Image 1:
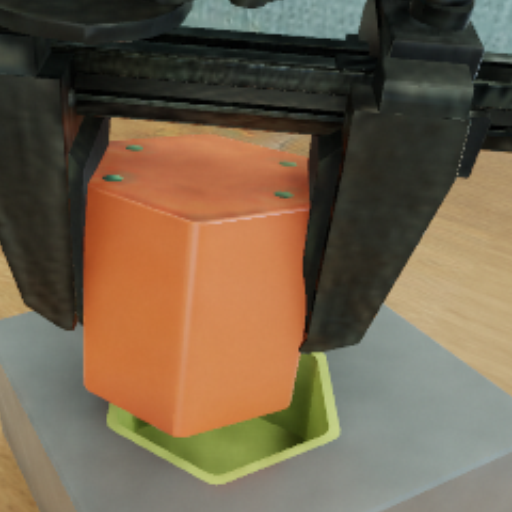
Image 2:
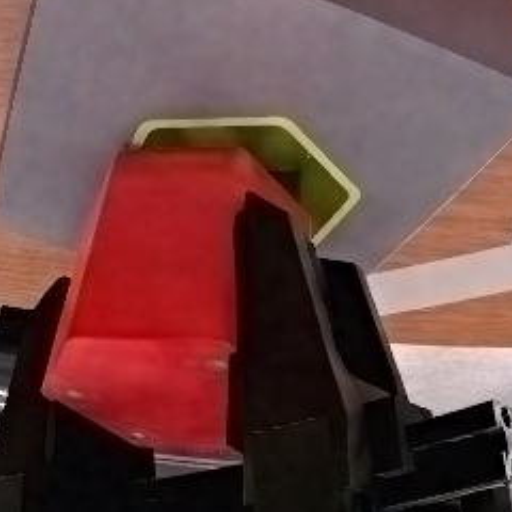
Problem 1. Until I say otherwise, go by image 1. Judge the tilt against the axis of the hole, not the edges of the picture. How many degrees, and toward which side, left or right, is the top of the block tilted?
4 degrees, right
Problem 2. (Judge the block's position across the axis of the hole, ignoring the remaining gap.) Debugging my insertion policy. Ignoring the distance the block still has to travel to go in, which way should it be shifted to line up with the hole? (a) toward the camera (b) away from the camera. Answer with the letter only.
a
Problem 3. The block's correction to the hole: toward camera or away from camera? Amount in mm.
Toward camera, 1.8 mm.
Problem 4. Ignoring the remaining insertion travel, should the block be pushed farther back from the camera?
No.
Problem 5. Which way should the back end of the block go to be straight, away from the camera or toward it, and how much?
Toward the camera, 4 degrees.
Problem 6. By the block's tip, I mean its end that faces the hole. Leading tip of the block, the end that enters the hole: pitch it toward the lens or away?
Away
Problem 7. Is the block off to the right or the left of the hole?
It's off to the left.
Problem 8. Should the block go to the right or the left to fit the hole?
It should go to the right.
